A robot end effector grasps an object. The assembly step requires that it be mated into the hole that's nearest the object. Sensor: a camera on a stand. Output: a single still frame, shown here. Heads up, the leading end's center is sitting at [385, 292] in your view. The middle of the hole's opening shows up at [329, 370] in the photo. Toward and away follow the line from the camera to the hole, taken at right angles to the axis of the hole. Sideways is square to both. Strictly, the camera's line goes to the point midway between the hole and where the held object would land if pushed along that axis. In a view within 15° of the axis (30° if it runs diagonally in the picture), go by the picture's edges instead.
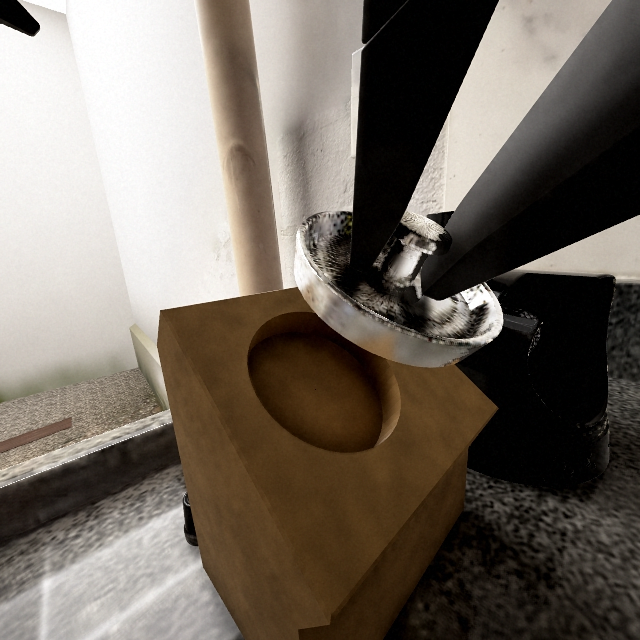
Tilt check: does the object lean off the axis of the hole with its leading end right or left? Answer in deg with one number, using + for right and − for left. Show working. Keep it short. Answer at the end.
Leading end at [385, 292]
10 mm back along its center line: [407, 254]
If it were straight, that would be at [410, 256]
The difference has a component of 4.0 px left
At about 4.98 px/mm, that's 4.0 / 4.98 = 0.8 mm
Its back end leans asin(0.8 / 10) = 5° that way, so its leading end points right
Answer: 5

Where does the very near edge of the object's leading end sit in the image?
[349, 343]

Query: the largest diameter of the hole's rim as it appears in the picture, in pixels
169

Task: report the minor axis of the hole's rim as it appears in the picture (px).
122

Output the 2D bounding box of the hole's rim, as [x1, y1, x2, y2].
[247, 311, 400, 452]

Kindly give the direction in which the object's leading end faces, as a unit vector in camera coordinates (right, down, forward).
[-0.31, 0.71, 0.63]

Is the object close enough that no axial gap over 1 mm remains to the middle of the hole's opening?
No

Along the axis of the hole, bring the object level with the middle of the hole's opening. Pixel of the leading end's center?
[330, 370]

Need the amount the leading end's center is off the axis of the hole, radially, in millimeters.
0.3

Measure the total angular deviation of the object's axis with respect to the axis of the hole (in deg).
5
